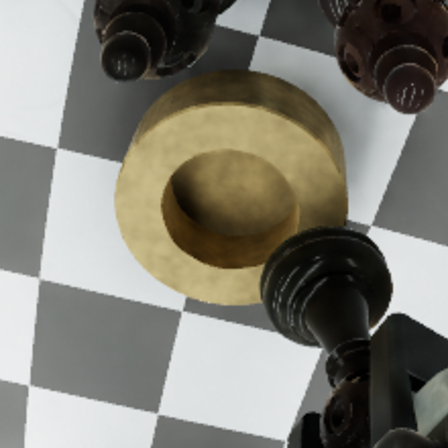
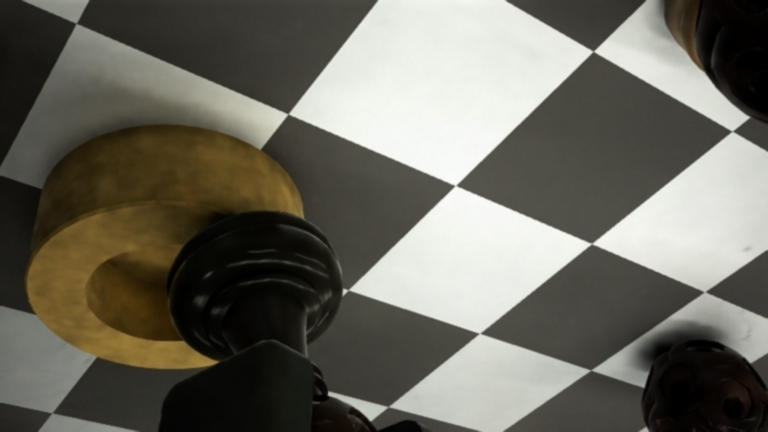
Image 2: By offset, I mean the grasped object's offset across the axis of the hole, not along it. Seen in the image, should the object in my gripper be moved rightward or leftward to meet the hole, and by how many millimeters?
Leftward, 14.2 mm
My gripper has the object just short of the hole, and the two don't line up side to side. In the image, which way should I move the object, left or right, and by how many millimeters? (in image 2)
Left, 14.2 mm
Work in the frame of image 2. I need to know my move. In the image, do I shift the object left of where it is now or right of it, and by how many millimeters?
Left of it, 14.2 mm
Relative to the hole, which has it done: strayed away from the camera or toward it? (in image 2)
toward
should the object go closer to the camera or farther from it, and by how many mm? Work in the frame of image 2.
farther from the camera, 18.2 mm
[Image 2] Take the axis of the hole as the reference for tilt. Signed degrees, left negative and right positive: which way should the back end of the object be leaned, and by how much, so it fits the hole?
-7.2°
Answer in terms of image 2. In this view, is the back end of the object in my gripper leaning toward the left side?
No
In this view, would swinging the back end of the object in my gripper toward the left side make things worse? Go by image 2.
No
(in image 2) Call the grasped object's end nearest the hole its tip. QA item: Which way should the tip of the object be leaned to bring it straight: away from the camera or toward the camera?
The tip should be leaned 12.3° toward the camera.
